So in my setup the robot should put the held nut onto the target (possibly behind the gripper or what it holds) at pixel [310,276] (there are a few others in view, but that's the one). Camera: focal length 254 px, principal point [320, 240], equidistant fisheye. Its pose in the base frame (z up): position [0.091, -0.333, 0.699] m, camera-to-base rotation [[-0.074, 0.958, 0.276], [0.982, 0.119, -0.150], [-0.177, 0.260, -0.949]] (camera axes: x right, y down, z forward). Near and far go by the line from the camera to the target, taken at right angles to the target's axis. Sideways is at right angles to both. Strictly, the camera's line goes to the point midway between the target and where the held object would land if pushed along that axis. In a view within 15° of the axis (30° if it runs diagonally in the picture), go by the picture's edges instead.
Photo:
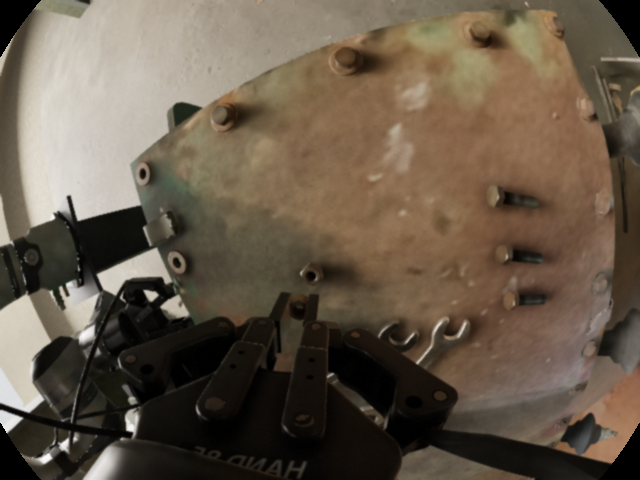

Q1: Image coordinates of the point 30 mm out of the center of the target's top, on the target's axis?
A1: [300, 295]
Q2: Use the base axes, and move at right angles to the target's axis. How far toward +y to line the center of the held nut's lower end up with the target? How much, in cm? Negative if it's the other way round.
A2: +0.08
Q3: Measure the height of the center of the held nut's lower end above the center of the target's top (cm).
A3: 2.60 cm
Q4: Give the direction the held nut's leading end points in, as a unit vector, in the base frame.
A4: [-0.09, -0.12, -0.99]
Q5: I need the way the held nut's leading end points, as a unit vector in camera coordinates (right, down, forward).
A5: [0.06, -0.35, 0.93]
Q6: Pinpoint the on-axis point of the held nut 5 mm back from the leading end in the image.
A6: [299, 307]
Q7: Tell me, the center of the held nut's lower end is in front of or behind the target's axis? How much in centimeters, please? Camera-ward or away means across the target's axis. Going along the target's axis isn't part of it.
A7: behind, 0.78 cm
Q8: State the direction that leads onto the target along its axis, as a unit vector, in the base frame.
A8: [0.00, 0.00, -1.00]
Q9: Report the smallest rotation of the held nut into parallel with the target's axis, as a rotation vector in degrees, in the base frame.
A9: [7, -5, 0]
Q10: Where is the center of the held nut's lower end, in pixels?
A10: [300, 303]
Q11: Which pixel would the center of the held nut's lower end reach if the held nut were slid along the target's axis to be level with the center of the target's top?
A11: [309, 286]
